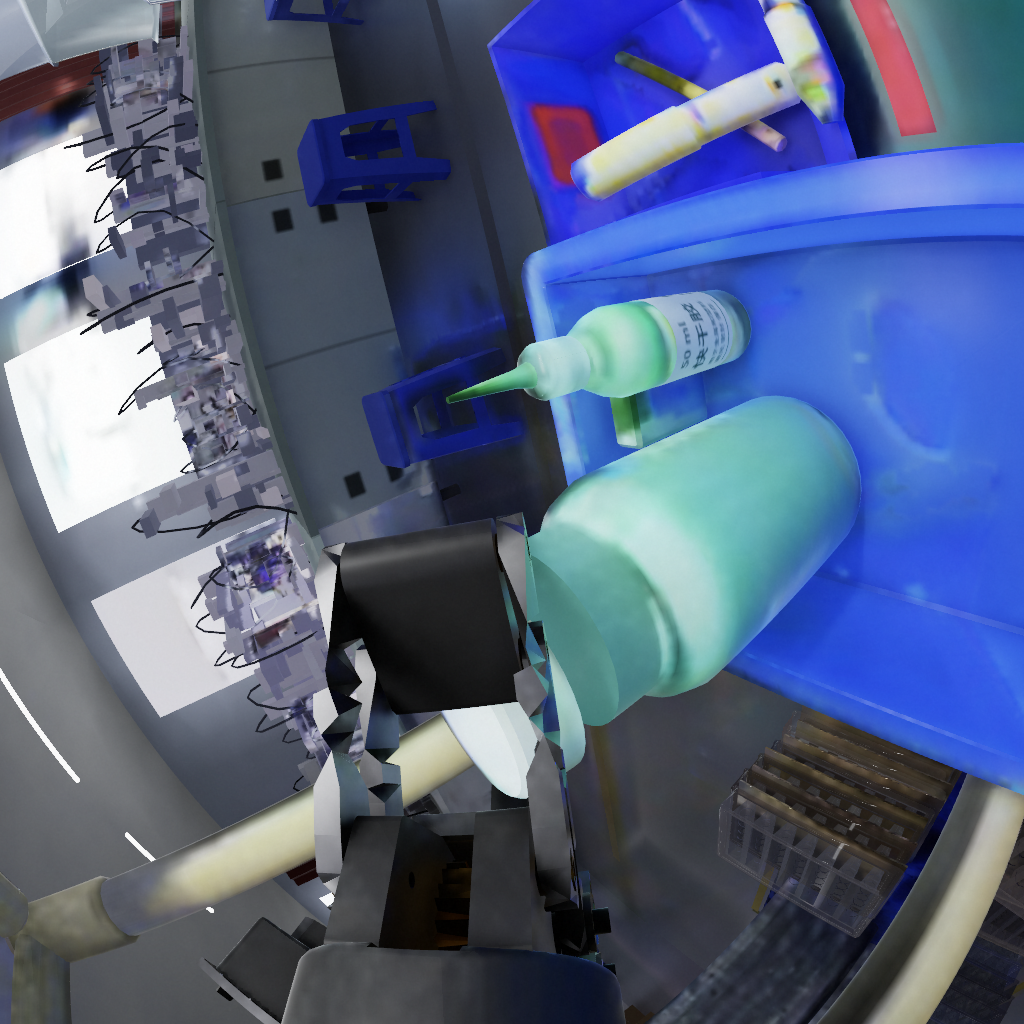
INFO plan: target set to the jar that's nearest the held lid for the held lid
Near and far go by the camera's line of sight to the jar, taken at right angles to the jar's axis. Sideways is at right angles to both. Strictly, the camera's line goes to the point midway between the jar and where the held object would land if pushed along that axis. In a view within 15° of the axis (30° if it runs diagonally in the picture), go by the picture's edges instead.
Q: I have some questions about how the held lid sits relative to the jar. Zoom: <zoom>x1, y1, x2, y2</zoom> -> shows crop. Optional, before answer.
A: <zoom>380, 440, 730, 790</zoom>
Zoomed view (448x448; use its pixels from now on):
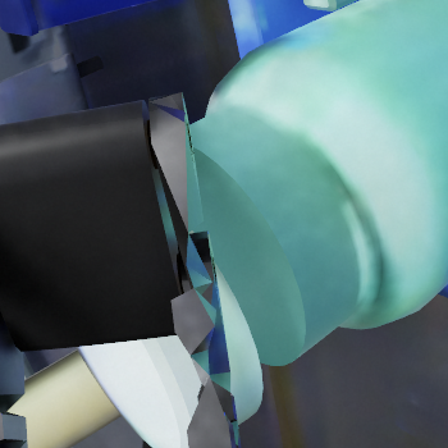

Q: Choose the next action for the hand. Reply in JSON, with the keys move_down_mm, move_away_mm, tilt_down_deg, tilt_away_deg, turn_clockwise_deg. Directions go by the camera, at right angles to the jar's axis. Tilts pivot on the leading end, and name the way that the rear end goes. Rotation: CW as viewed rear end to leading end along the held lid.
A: {"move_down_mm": -3.7, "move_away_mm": -9.7, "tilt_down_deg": 2, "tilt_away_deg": 1, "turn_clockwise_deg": 0}
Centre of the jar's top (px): (213, 258)
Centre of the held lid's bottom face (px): (171, 302)
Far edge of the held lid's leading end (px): (137, 321)
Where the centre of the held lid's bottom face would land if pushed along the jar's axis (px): (208, 279)
